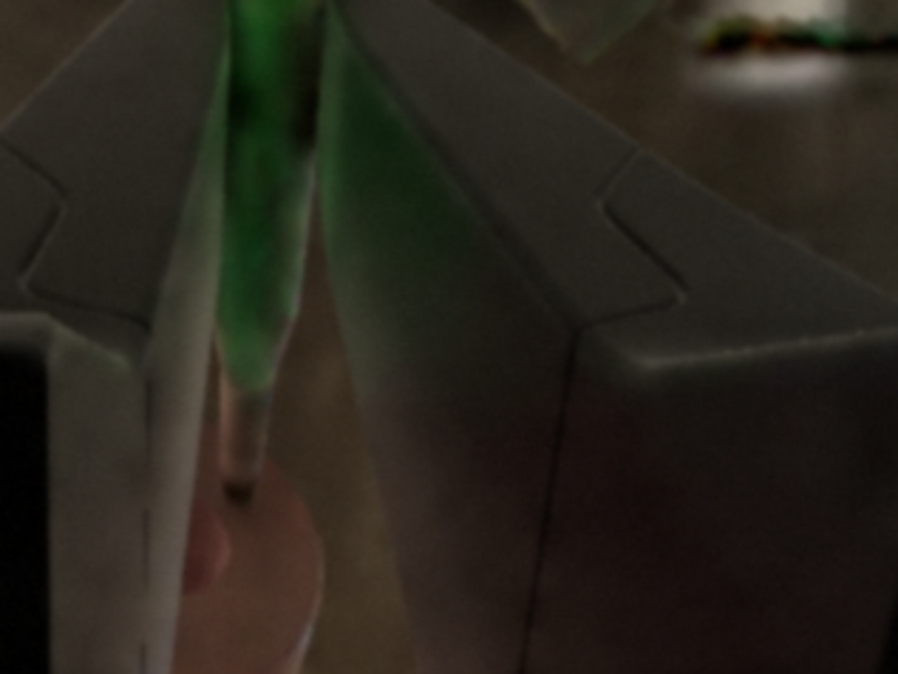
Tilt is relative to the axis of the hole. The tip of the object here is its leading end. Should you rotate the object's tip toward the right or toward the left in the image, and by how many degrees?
Toward the left, 6.8°
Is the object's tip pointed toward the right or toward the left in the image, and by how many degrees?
Toward the right, 6.8°
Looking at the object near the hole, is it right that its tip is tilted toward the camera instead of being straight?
No
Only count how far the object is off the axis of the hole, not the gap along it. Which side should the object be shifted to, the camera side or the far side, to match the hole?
The camera side, 5 mm.
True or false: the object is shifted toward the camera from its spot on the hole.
False
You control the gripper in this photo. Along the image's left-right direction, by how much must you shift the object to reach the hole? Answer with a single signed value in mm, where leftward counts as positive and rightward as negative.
+5 mm
